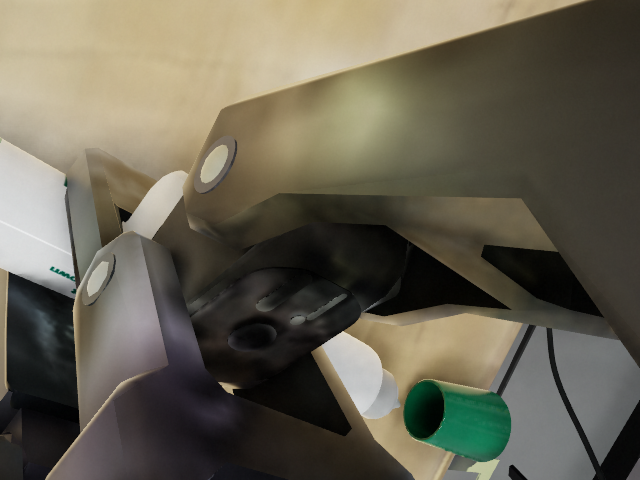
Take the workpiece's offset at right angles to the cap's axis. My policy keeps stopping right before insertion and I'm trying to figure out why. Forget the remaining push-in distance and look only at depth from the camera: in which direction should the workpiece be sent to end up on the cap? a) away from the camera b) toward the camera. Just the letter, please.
b

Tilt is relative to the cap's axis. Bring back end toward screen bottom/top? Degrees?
Toward screen bottom, 8.2°

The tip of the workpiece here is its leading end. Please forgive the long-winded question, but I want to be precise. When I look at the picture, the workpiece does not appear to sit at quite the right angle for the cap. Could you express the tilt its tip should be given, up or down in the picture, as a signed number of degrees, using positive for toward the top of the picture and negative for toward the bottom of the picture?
+8.2°

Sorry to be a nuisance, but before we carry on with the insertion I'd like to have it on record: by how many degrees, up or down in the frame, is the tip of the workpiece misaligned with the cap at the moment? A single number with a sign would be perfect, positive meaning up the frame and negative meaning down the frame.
-8.2°

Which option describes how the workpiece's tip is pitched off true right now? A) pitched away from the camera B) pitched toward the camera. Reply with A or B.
A

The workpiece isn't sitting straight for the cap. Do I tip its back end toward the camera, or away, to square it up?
Away

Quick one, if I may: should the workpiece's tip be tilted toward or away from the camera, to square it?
Toward
